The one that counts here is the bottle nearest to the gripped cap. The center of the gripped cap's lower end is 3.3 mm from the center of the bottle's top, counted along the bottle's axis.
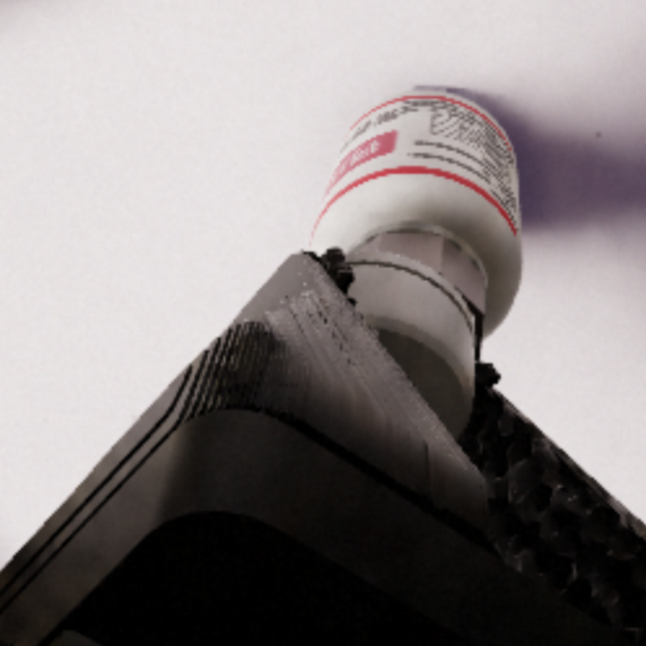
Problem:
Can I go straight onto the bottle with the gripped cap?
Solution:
No. Swing the gripped cap's rear end 5° to the near side, pivoting on its leading end. Shift the gripped cap 5.0 mm right and 1.9 mm to the far side. Then slide it straight on.
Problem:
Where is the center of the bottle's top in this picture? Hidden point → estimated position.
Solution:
[405, 335]
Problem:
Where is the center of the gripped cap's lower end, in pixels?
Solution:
[372, 333]
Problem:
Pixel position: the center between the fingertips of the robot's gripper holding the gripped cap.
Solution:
[363, 341]
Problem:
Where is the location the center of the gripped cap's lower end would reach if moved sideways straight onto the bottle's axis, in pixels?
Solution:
[404, 348]
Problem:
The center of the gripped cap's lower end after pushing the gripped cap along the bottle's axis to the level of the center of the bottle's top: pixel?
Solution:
[374, 320]
